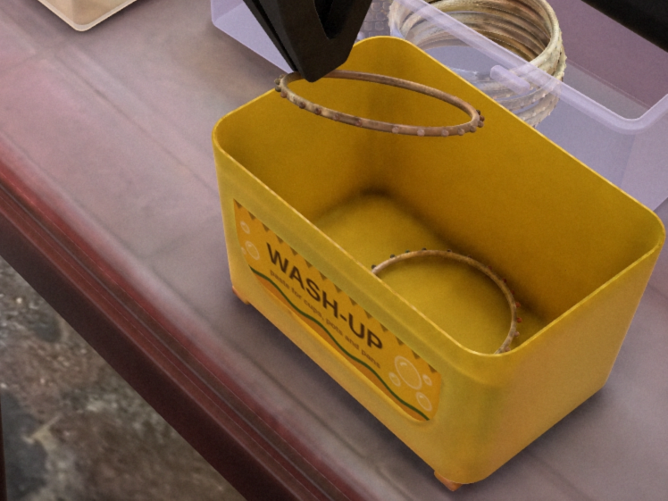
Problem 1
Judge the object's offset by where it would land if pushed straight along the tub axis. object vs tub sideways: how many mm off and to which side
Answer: 17.1 mm, left
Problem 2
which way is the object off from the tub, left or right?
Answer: left
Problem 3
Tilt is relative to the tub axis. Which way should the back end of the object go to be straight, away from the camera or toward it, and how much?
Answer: Toward the camera, 26 degrees.
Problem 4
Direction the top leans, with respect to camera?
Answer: Away from the camera.
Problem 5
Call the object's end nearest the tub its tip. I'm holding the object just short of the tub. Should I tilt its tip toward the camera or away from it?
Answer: Away from the camera.
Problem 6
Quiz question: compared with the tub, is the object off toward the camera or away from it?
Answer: Toward it
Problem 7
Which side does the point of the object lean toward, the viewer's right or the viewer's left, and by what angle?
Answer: The viewer's left, 6°
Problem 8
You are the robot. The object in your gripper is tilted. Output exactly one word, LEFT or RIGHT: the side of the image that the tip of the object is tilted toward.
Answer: LEFT
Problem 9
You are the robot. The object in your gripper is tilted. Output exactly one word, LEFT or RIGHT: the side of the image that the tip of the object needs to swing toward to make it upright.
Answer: RIGHT
